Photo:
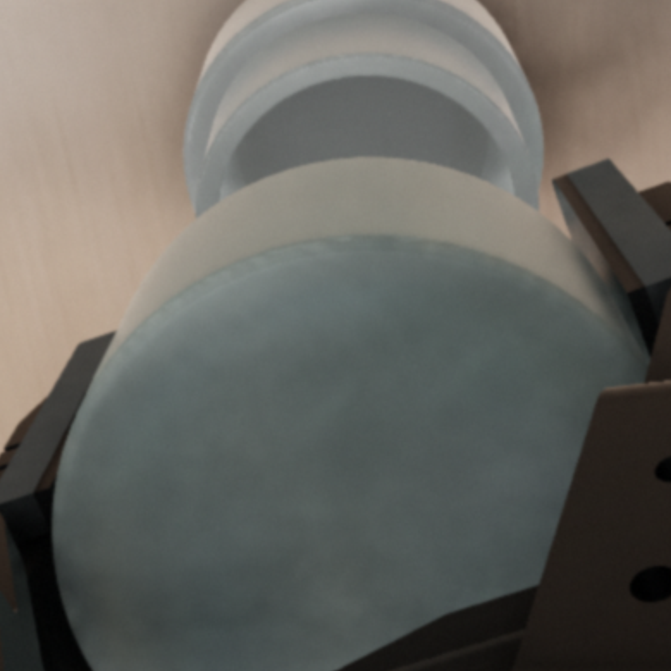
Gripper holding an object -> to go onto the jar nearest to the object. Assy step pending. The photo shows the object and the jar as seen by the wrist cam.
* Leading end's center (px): [371, 412]
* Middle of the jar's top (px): [367, 217]
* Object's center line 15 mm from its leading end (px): [373, 495]
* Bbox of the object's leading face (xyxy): [109, 156, 639, 649]
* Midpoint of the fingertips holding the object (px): [371, 336]
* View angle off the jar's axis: 25 degrees
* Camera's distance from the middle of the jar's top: 15.3 cm
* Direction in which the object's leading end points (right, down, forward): [0.03, -0.18, 0.98]
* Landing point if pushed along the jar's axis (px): [362, 251]
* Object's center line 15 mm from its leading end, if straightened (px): [377, 513]

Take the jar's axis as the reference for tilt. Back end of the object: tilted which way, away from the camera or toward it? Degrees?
Toward the camera, 7°

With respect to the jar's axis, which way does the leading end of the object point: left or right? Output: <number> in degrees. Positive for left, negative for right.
-1

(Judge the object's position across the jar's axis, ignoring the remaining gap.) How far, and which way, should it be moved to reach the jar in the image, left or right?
0.8 mm right

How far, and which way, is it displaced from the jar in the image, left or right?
0.8 mm left

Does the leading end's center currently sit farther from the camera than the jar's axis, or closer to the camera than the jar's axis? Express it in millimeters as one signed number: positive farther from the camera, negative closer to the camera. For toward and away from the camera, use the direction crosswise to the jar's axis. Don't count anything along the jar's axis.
4.8

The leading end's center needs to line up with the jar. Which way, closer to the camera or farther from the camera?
Closer
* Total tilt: 7 degrees
